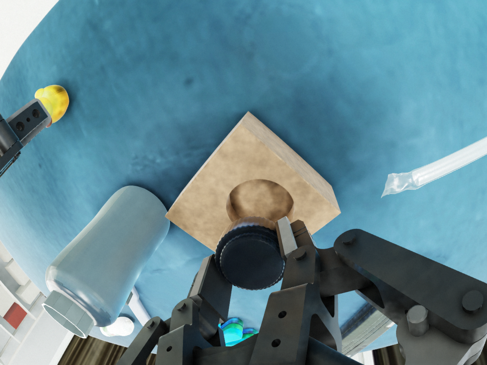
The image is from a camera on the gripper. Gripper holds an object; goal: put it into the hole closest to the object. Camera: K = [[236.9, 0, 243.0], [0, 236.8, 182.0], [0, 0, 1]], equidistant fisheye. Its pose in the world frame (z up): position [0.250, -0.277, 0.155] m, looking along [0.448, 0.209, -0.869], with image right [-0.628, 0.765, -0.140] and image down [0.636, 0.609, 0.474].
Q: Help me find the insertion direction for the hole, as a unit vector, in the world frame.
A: [0.00, 0.00, -1.00]
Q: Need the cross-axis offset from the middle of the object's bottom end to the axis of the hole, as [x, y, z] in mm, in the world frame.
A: [-13.0, -8.7, 0.0]
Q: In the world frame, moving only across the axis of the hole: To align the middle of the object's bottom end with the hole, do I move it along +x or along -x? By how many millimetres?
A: -x, 13.0 mm
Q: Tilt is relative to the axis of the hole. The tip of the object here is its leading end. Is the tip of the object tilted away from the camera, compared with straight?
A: Yes
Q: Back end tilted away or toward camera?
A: toward
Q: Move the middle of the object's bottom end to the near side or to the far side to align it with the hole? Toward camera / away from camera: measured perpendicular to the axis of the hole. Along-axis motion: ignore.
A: Near side
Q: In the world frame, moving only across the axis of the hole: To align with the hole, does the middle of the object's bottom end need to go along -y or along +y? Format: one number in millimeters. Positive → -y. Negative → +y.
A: 8.7
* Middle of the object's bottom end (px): [253, 248]
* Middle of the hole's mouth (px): [260, 209]
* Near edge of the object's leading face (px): [258, 215]
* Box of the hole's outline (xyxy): [226, 179, 294, 235]
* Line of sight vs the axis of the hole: 35°
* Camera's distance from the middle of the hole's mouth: 14.7 cm
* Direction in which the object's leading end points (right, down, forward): [0.09, -0.21, 0.97]
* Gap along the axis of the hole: 18.3 mm
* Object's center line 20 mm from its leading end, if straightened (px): [249, 273]
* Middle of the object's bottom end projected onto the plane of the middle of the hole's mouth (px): [256, 228]
